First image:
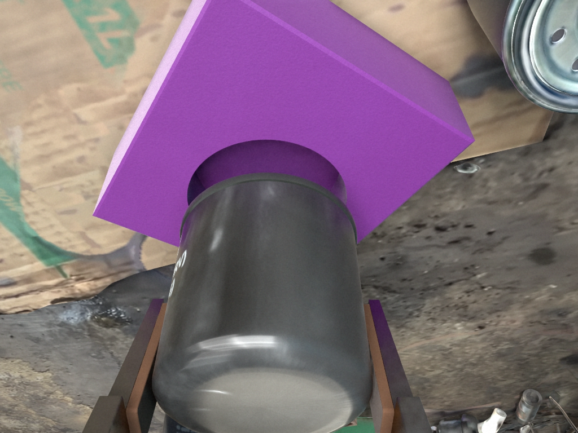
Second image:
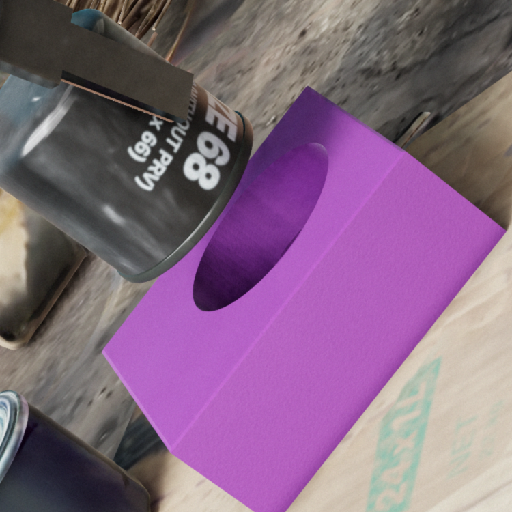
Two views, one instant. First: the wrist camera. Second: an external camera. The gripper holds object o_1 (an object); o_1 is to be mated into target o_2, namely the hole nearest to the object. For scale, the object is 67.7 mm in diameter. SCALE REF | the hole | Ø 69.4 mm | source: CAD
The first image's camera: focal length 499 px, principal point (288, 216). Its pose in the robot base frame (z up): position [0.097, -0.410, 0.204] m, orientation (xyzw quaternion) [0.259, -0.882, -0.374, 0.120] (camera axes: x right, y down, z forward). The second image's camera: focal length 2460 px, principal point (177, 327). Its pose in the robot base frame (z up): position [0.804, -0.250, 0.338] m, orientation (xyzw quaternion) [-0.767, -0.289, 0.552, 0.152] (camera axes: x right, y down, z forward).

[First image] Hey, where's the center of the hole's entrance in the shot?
(267, 203)
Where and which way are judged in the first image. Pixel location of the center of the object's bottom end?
(269, 236)
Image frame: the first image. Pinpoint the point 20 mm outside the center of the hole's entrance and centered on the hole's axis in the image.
(266, 237)
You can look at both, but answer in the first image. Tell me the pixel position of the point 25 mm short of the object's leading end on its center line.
(267, 287)
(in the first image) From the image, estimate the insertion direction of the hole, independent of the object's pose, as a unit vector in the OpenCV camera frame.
[-0.02, -0.72, 0.69]
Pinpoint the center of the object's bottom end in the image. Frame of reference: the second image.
(190, 201)
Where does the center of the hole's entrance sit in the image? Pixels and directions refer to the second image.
(259, 226)
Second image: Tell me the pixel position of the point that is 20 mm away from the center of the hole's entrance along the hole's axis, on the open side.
(215, 192)
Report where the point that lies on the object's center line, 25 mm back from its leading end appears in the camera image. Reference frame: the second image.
(133, 159)
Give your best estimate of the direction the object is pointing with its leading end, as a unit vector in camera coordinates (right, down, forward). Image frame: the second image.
[0.76, 0.54, 0.37]
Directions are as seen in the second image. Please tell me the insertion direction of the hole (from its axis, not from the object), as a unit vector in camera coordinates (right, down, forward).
[0.76, 0.55, 0.34]
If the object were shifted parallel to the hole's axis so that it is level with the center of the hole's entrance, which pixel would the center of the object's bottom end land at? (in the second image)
(248, 245)
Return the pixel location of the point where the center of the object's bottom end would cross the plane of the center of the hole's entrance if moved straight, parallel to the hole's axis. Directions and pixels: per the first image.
(269, 190)
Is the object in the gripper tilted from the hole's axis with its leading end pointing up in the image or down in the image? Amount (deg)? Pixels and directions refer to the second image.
0.7° up
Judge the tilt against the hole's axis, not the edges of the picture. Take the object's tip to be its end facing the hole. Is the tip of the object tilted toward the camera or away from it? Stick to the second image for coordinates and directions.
away
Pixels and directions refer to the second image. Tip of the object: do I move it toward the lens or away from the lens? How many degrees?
Toward the lens, 1.7°
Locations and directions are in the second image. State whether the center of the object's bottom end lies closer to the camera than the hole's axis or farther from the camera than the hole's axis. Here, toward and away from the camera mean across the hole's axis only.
closer
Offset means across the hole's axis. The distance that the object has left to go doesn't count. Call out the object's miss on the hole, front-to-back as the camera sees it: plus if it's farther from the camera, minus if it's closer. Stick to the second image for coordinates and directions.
-3 mm
